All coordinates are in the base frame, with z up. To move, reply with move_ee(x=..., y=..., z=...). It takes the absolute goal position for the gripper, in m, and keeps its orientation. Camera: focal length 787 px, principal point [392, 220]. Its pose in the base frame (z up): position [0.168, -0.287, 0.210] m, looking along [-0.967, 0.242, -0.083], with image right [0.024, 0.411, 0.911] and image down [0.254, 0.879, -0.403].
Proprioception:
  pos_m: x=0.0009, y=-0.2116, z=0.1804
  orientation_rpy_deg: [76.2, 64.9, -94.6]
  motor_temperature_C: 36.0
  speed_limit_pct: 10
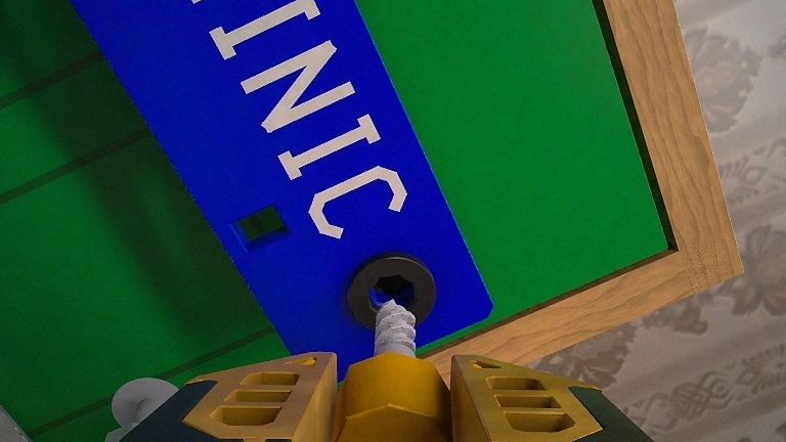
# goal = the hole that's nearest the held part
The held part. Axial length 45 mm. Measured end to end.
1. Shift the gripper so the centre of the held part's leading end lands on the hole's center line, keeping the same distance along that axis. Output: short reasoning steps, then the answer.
Now at x=0.0009, y=-0.2116, z=0.1804
Move by x=-0.0002, y=0.0009, z=-0.0001
x: 0.0009 - 0.0002 = 0.0007
y: -0.2116 + 0.0009 = -0.2107
z: 0.1804 - 0.0001 = 0.1803
Answer: move_ee(x=0.0007, y=-0.2107, z=0.1803)
